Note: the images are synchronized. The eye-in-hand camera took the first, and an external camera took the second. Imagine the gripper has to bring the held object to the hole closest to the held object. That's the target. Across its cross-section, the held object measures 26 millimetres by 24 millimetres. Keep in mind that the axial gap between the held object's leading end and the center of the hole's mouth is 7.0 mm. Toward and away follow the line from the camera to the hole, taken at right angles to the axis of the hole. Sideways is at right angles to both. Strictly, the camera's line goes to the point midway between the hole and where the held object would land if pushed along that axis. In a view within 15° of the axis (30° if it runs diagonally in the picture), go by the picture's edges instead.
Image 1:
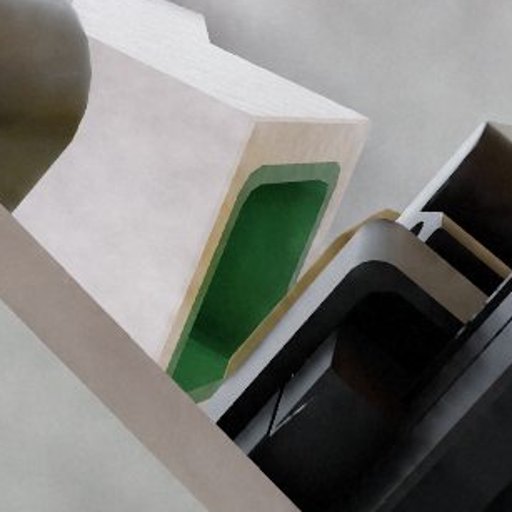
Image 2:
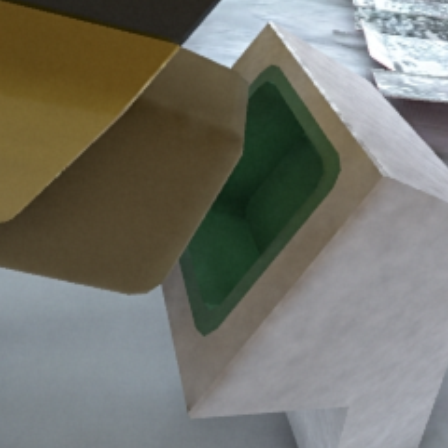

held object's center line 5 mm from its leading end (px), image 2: (175, 163)
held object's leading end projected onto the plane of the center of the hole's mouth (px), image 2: (254, 188)
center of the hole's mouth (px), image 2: (242, 182)
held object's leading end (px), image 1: (304, 283)
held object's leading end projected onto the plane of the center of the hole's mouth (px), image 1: (258, 259)

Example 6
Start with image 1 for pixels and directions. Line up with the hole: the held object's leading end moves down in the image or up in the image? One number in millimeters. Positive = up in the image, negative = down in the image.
-2.9

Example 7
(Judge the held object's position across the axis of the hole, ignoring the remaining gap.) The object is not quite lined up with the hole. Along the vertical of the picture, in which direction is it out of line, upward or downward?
Upward
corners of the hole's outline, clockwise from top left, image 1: (250, 185), (333, 178), (255, 366), (161, 401)

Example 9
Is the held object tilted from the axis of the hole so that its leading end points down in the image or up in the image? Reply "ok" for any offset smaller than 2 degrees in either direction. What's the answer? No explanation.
up

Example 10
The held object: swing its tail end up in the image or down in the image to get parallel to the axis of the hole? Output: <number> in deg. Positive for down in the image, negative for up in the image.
-16

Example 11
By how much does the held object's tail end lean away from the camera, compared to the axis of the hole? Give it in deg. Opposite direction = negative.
14

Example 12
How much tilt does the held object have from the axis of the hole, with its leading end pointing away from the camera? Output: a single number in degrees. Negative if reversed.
-14
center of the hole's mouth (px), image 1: (253, 282)
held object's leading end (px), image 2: (212, 175)
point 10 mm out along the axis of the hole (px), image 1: (318, 318)
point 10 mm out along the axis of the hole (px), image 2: (181, 163)

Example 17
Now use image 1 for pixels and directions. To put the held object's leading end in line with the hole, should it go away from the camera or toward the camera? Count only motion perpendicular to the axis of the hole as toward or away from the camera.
away
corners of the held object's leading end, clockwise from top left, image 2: (255, 78), (250, 148), (156, 303), (185, 195)
